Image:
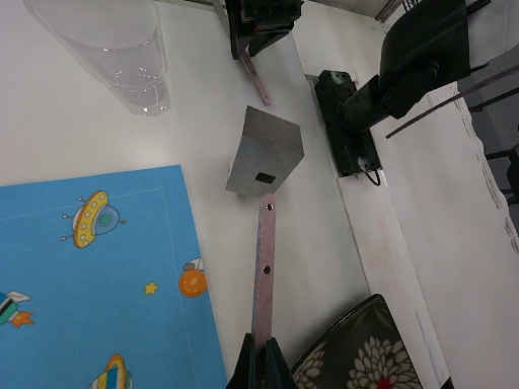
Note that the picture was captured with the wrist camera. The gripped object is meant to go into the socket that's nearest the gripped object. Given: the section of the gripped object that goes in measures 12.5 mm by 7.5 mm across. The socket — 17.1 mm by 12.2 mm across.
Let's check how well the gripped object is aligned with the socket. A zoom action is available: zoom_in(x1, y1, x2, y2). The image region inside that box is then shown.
zoom_in(210, 150, 320, 260)
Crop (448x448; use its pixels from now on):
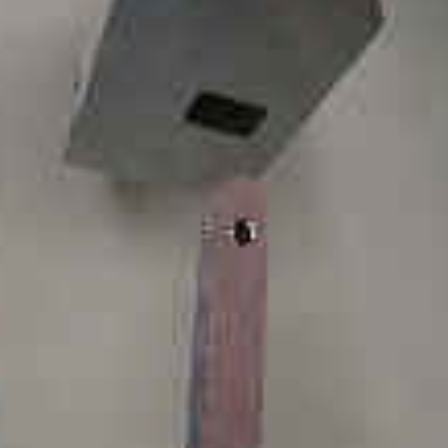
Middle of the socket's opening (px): (225, 115)
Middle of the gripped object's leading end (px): (237, 180)
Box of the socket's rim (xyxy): [181, 89, 270, 139]
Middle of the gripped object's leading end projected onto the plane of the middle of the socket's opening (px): (238, 110)
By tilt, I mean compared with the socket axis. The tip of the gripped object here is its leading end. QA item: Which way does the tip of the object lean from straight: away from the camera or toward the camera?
The tip leans 14° toward the camera.
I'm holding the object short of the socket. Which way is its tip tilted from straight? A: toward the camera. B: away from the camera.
A
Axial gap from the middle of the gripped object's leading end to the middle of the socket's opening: 18.9 mm
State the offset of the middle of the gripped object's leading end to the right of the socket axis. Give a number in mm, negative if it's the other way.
2.9
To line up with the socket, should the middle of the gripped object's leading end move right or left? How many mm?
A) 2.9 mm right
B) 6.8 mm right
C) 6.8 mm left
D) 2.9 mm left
D
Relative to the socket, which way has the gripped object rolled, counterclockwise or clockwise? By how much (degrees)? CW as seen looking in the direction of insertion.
Can't tell exactly from this view: somewhere between 30 deg clockwise and 2 deg clockwise. I'd look again from closer, or from another side.
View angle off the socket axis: 51 deg
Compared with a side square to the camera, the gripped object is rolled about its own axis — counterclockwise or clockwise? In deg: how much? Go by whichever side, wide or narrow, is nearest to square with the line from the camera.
Hard to tell from this view: somewhere between 51 deg clockwise and 23 deg clockwise. I'd look again from closer, or from another side.
